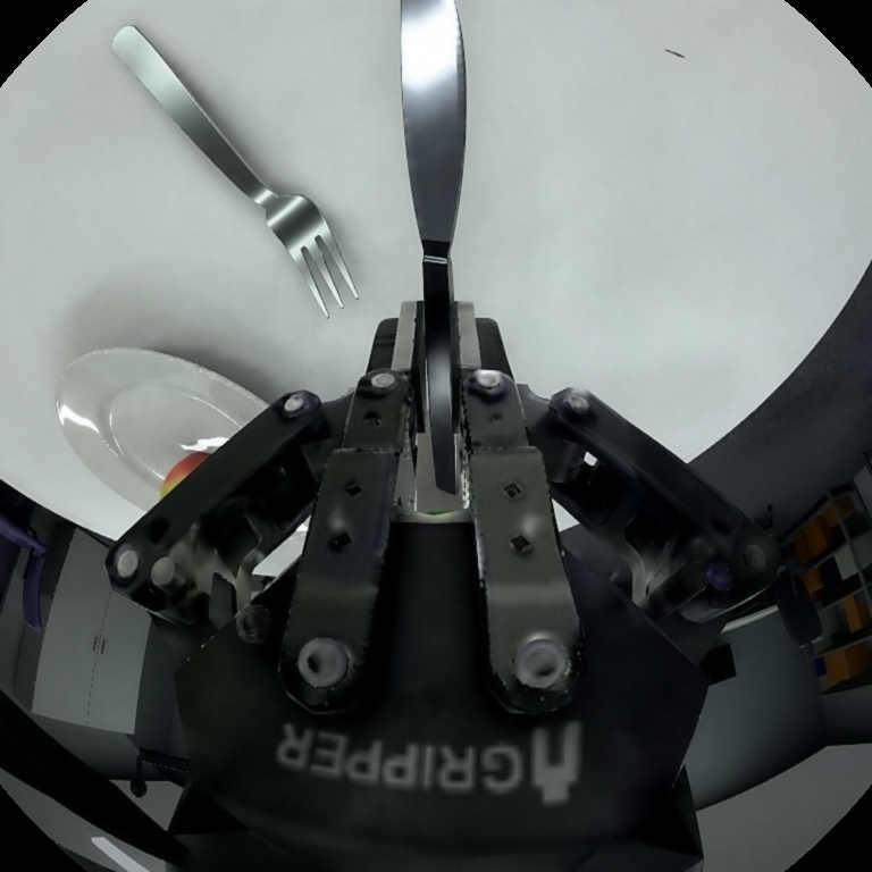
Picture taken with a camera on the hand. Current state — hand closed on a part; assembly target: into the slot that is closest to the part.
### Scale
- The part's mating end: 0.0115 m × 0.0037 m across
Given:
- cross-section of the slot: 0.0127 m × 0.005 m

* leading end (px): (447, 489)
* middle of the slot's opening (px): (440, 516)
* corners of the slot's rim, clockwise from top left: (428, 512), (452, 511), (452, 520), (428, 520)
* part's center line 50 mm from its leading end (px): (445, 411)
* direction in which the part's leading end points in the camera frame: [0.04, 0.69, 0.72]
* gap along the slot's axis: 28 mm
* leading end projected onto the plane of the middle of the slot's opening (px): (447, 516)
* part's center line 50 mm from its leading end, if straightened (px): (447, 419)
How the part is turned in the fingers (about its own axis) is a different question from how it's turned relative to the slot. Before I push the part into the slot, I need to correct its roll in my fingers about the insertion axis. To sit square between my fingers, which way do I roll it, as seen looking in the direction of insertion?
Counterclockwise
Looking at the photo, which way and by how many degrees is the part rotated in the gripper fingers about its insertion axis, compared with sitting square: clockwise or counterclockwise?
clockwise, 28°
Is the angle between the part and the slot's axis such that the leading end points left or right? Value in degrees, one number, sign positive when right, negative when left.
1
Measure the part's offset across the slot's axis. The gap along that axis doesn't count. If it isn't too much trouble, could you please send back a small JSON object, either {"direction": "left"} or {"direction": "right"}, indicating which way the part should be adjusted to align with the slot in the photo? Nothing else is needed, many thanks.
{"direction": "left"}
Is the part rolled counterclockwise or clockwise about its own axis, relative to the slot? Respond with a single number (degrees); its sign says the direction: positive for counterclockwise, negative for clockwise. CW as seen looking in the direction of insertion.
-29
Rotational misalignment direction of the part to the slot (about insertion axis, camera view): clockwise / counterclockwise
clockwise
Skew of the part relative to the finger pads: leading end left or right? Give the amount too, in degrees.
right, 1 degree
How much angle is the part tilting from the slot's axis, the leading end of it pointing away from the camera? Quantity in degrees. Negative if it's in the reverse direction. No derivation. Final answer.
-5
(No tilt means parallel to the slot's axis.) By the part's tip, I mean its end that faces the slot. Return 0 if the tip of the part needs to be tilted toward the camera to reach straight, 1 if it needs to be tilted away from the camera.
1
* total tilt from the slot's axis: 5 degrees
